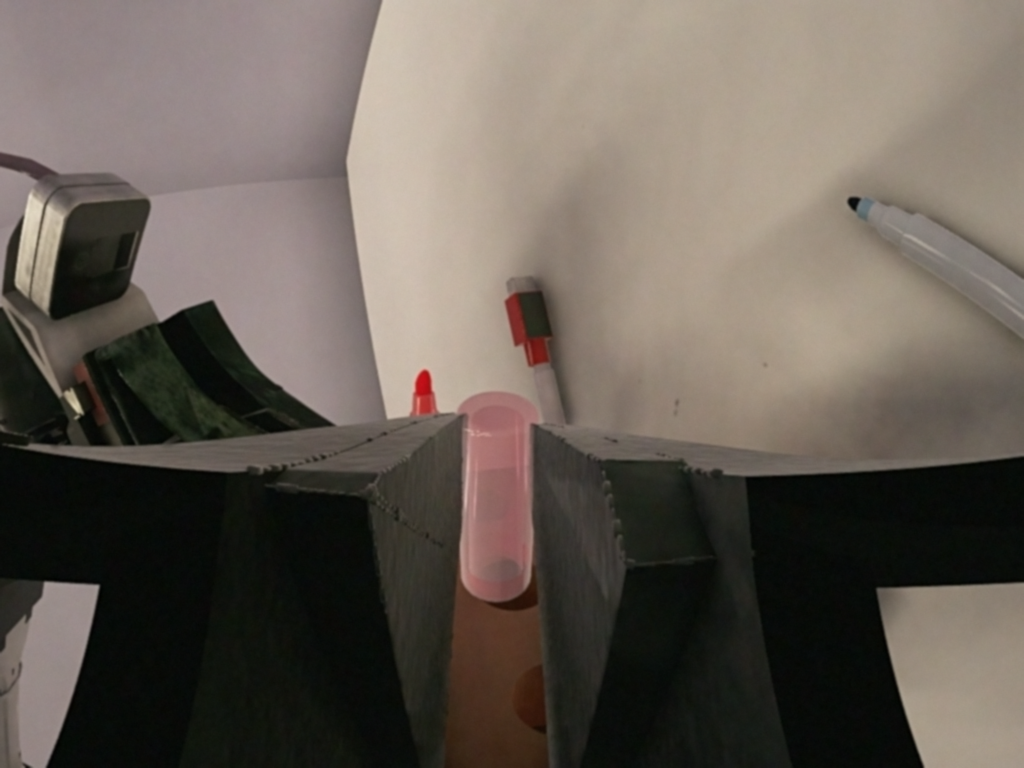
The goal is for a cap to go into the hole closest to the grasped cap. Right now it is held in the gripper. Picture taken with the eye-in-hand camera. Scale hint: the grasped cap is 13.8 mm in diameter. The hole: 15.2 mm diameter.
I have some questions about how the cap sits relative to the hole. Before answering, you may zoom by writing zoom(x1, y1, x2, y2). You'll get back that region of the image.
zoom(300, 300, 670, 670)
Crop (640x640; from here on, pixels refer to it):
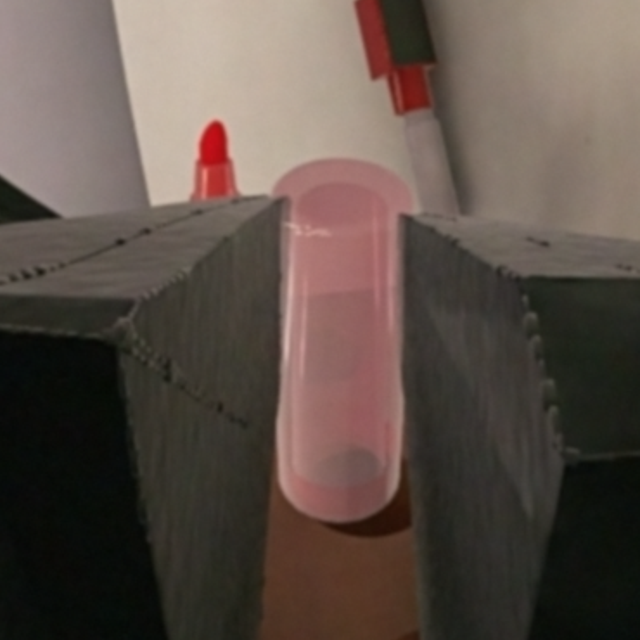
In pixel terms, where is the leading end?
(338, 475)
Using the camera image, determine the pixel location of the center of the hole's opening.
(367, 491)
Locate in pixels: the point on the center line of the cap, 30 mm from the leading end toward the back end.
(340, 270)
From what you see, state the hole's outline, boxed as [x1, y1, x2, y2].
[302, 449, 431, 537]
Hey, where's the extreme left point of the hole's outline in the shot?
(302, 488)
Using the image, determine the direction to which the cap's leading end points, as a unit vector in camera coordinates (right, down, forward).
[-0.03, 0.88, 0.48]
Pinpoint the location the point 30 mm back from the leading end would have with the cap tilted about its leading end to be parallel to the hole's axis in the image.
(343, 248)
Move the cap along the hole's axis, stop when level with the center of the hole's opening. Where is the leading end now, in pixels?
(338, 491)
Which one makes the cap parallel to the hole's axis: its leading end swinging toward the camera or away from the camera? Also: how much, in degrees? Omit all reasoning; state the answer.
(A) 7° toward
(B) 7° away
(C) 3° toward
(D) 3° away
A
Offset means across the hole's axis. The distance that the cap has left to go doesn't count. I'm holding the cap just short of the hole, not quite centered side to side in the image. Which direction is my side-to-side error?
Leftward.
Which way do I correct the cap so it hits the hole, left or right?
right
